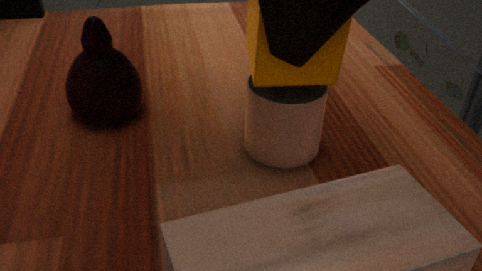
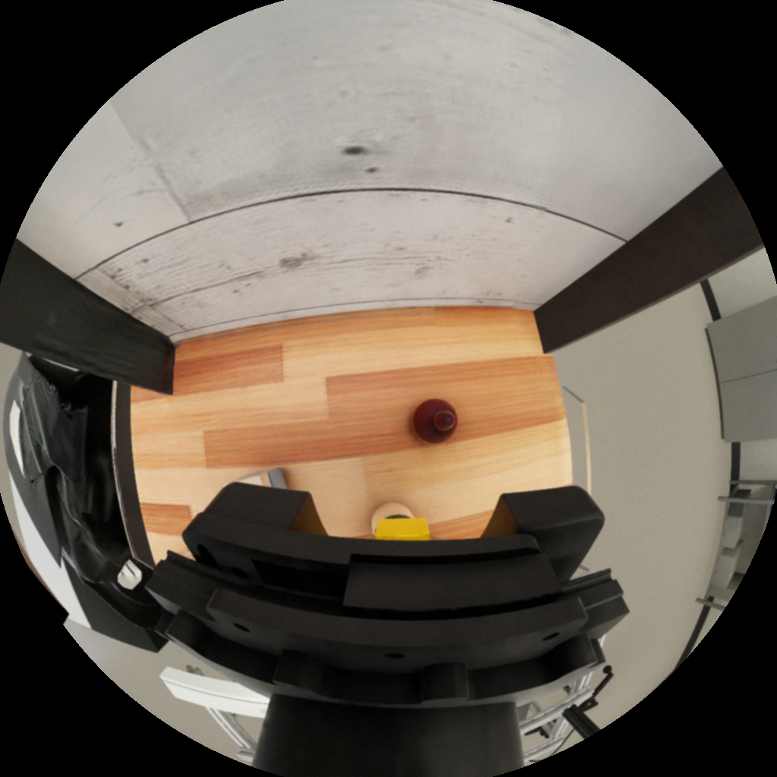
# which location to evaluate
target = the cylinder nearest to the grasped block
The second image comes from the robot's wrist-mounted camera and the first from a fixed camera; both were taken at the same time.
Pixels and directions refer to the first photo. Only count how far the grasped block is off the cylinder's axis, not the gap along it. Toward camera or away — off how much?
2.3 mm away from the camera.
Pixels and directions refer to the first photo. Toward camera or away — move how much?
2.3 mm toward the camera.
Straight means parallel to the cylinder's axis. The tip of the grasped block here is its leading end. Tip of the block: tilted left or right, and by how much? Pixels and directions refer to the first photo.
Left by 2°
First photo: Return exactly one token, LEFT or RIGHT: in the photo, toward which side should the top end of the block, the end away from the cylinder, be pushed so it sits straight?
LEFT
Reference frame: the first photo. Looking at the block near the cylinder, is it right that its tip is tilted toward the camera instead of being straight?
No
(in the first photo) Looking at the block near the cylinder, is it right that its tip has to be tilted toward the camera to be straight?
Yes
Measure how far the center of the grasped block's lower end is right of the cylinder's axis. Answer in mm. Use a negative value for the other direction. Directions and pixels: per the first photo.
-0.3
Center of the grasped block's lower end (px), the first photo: [288, 62]
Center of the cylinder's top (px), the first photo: [287, 82]
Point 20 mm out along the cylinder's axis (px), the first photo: [292, 32]
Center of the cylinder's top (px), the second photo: [397, 535]
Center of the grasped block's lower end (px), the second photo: [402, 539]
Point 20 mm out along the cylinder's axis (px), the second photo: [402, 547]
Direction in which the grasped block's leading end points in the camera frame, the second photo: [0.05, 0.15, 0.99]
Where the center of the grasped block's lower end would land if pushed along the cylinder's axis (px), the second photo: [401, 535]
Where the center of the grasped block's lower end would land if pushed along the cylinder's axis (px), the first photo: [287, 79]
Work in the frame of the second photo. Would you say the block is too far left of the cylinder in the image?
No
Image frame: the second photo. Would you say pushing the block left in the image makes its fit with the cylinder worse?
No
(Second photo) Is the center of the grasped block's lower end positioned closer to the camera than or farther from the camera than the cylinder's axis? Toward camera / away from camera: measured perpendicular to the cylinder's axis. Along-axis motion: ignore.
Farther
